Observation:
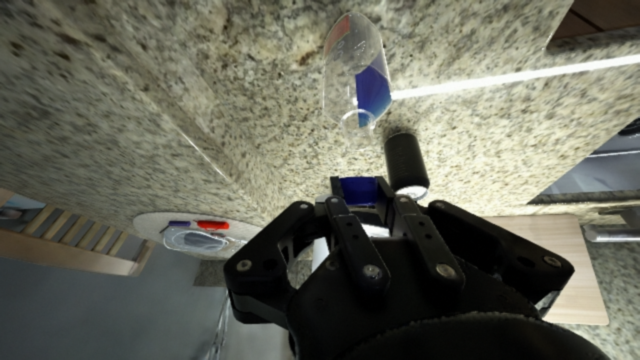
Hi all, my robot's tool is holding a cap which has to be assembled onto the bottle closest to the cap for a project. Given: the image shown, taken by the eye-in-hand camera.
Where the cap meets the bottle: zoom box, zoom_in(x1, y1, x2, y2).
zoom_in(320, 100, 440, 220)
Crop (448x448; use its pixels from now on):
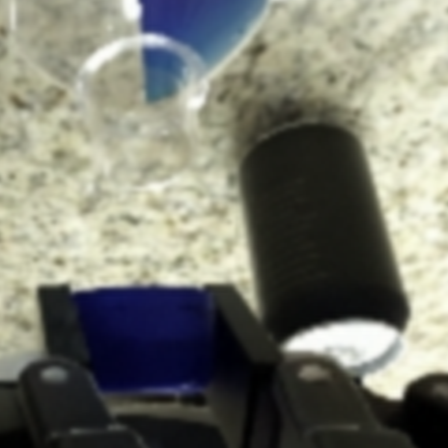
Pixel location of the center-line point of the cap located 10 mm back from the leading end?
(139, 343)
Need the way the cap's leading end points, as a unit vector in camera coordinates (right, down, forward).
[0.00, -0.99, 0.12]
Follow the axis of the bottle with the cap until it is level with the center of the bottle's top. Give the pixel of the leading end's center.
(130, 160)
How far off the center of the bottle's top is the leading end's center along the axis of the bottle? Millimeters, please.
37.6 mm
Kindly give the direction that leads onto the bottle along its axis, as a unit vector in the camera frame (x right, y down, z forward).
[0.05, -0.84, 0.55]
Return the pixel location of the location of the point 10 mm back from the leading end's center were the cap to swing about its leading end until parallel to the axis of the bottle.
(140, 336)
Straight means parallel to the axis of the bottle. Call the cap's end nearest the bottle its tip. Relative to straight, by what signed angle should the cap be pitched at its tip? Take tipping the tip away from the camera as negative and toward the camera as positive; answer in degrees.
-26.3°
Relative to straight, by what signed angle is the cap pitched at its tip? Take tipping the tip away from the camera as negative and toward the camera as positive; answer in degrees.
+26.3°
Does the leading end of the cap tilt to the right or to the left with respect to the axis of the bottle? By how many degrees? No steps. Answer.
2.2° right
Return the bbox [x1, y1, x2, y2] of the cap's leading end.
[65, 285, 212, 303]
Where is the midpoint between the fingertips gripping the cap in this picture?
(129, 324)
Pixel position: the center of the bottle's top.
(144, 154)
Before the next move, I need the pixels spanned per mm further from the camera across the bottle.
3.0
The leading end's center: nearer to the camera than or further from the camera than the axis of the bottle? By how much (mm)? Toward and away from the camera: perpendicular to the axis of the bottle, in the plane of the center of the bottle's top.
1.6 mm further
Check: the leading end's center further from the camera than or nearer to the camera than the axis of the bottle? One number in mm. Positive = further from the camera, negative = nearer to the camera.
1.6
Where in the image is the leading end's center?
(137, 295)
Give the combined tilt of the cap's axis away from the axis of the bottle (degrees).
26.4
